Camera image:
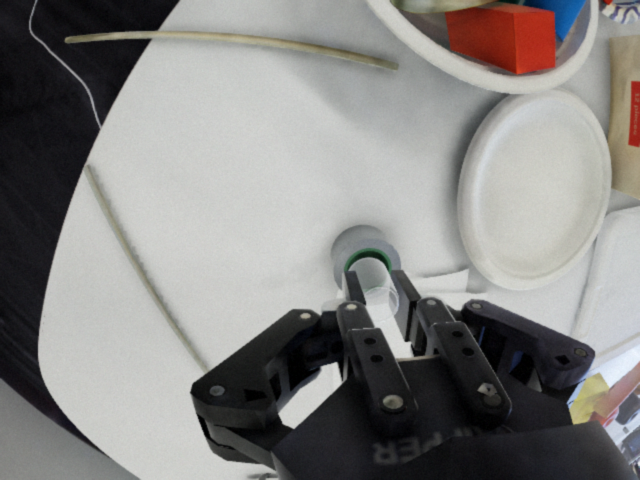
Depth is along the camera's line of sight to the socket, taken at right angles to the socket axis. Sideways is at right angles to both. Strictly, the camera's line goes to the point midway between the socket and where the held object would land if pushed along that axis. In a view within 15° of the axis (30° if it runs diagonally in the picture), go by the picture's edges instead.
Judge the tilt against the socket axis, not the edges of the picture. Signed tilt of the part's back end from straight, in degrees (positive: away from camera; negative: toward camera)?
-5°
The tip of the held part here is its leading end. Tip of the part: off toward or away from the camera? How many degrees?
Away, 5°
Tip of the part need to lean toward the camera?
Yes
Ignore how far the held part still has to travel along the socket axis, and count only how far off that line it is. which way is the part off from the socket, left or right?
left
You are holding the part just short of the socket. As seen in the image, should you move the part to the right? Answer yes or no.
Yes
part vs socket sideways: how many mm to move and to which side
1.8 mm, right
